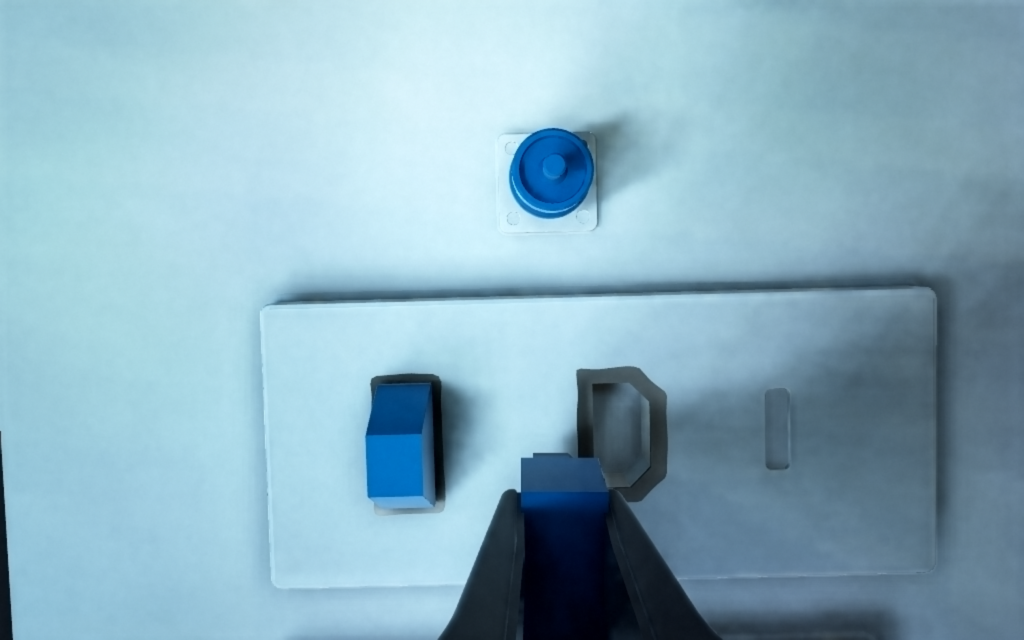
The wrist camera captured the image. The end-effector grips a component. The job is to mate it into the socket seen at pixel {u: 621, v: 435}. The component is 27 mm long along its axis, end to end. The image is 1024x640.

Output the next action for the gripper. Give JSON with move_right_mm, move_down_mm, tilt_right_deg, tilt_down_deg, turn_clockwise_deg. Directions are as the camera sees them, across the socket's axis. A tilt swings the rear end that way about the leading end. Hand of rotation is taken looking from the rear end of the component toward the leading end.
{"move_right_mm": 11.7, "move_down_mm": -9.3, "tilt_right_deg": 1, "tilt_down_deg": -4, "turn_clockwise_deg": 0}
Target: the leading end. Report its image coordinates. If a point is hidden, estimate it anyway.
(556, 501)
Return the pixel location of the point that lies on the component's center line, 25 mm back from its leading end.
(563, 562)
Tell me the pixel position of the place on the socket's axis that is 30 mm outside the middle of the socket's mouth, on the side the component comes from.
(648, 476)
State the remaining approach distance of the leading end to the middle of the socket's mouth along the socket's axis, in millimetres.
Can't tell exactly from nearly end-on: roughly 0 to 16 mm. A look from the side would settle it.
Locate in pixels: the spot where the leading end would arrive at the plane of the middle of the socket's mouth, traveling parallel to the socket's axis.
(554, 488)
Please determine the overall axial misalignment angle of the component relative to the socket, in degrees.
4.0°
